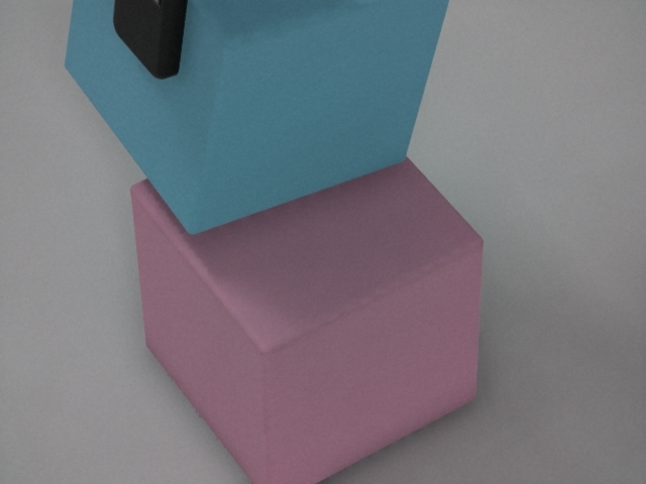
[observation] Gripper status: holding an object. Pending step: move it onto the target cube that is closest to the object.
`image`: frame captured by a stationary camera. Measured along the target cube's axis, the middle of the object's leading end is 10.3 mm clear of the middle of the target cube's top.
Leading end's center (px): (233, 114)
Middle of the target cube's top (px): (304, 211)
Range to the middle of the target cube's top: 60.8 cm
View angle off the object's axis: 46 deg
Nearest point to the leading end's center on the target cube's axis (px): (304, 181)
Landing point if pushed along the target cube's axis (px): (235, 144)
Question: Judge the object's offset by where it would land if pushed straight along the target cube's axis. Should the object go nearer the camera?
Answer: Yes
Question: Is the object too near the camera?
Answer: No
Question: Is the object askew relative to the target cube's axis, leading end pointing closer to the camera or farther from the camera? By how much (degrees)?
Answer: Closer, 1 deg
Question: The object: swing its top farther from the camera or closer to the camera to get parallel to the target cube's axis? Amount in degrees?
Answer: Closer, 1 deg
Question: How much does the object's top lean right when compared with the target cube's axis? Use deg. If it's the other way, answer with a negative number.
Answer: 11
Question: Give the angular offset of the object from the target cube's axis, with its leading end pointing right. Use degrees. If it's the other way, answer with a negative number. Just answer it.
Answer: -11
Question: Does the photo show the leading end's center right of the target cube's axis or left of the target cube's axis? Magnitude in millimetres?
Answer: Left, 15.7 mm
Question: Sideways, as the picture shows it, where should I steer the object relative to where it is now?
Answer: Further right
